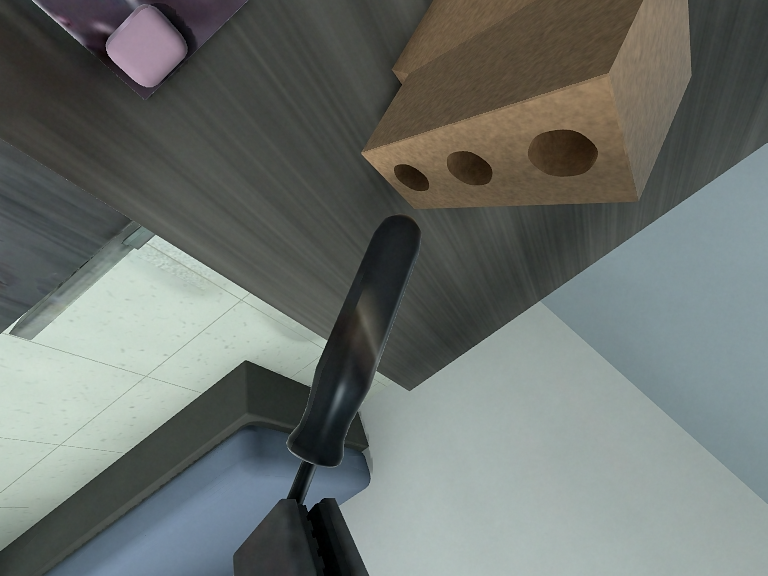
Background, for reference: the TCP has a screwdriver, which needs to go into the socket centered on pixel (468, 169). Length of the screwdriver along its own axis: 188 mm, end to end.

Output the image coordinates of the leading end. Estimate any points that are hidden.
[405, 219]
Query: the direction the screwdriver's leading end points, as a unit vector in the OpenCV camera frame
[0.35, -0.89, 0.30]
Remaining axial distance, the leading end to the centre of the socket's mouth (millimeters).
31.6 mm
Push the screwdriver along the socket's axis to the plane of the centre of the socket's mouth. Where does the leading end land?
[441, 154]
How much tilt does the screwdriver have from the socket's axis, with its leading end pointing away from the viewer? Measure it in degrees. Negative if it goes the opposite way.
9
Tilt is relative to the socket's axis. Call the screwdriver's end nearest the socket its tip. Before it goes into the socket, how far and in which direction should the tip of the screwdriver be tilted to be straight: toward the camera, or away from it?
9° toward the camera
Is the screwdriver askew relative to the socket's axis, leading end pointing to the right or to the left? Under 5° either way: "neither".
left
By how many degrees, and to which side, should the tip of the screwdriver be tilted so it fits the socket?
7° to the right
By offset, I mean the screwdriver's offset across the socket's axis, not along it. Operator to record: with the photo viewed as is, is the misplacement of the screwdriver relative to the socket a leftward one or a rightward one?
Leftward
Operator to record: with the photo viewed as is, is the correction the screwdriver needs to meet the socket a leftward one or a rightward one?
Rightward
